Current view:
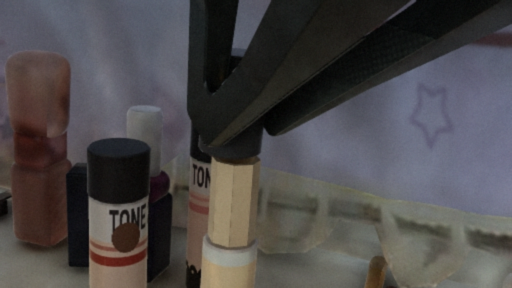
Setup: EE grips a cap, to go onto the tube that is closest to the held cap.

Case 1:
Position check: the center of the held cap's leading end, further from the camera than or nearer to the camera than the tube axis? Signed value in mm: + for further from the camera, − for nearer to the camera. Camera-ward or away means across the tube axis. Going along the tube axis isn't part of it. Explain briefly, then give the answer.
Bottom at [229, 150], tube at [236, 157]
Gap along the axis ≈ 1.2 mm
Pushed straight on, it lands at [229, 154]
Its miss has a component of 3.2 px further from the camera
Scale that way ≈ 1.06 px/mm
Offset = 3.2 / 1.06 = 3.0 mm
So: 3.0
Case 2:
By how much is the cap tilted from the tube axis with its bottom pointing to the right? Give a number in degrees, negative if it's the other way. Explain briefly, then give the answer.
Bottom at [229, 150]
20 mm back along its center line: [235, 83]
If it were straight, that would be at [234, 83]
The difference has a component of 1.2 px to the right
At about 3.51 px/mm, that's 1.2 / 3.51 = 0.3 mm
Its tail end leans asin(0.3 / 20) = 1° that way, so its bottom points to the left
So: -1
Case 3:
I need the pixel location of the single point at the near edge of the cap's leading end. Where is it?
[228, 160]
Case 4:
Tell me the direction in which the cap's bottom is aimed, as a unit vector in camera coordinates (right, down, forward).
[-0.09, 0.95, 0.29]
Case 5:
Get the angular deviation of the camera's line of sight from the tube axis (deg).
72 degrees
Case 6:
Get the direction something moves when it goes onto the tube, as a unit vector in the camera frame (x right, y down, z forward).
[-0.08, 0.95, 0.29]
